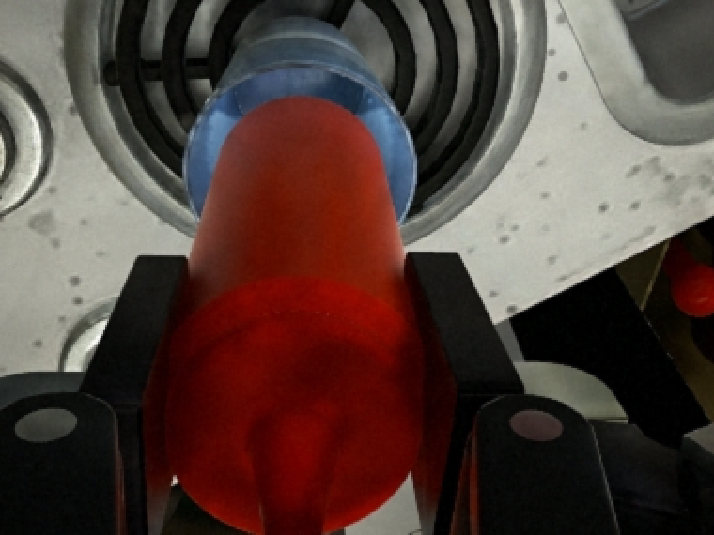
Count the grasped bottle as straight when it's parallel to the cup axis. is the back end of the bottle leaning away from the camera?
no
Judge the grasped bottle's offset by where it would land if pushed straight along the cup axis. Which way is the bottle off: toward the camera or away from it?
Toward the camera, 2 mm.
